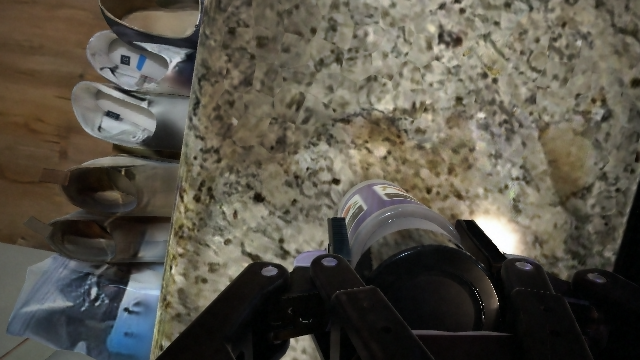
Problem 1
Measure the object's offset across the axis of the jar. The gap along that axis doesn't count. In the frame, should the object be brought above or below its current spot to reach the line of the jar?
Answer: Above

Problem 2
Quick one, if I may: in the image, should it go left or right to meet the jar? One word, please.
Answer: right

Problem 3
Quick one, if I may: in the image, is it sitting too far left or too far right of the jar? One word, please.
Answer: left

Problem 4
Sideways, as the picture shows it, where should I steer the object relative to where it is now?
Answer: Further right
